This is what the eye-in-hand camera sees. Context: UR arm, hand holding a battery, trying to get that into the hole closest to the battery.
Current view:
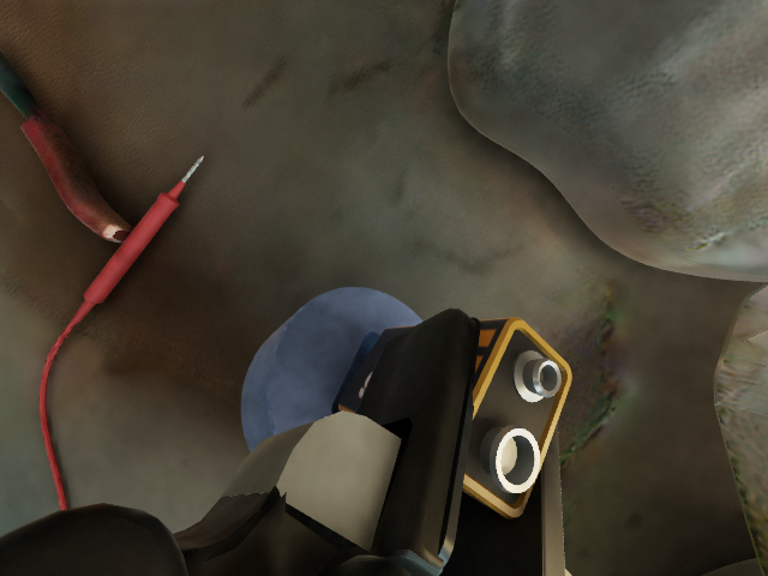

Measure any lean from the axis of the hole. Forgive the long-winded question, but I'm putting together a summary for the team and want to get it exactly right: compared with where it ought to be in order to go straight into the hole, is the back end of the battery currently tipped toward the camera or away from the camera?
Toward
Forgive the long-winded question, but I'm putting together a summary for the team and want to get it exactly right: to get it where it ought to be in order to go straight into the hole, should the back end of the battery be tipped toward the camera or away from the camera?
Away
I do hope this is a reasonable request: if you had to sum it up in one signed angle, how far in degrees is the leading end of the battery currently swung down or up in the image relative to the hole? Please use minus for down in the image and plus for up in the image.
+13°
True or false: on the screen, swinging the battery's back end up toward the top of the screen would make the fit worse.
False
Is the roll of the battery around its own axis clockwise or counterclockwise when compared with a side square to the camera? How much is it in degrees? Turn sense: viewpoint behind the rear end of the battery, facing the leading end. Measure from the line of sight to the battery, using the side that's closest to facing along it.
21 degrees clockwise
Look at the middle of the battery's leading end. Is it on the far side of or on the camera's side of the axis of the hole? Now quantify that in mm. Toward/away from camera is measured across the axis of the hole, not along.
0.5 mm to the camera's side
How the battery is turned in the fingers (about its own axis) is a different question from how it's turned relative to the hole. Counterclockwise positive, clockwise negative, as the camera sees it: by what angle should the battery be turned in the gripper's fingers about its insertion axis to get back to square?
-2°
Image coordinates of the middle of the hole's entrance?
(376, 384)
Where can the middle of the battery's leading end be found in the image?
(385, 381)
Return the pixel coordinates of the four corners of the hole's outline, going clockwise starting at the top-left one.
(369, 327), (415, 360), (384, 450), (327, 415)
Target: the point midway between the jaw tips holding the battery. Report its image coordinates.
(465, 365)
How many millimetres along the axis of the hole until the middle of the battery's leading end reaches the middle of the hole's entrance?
5.2 mm
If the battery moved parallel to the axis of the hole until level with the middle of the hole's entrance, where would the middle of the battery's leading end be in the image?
(374, 384)
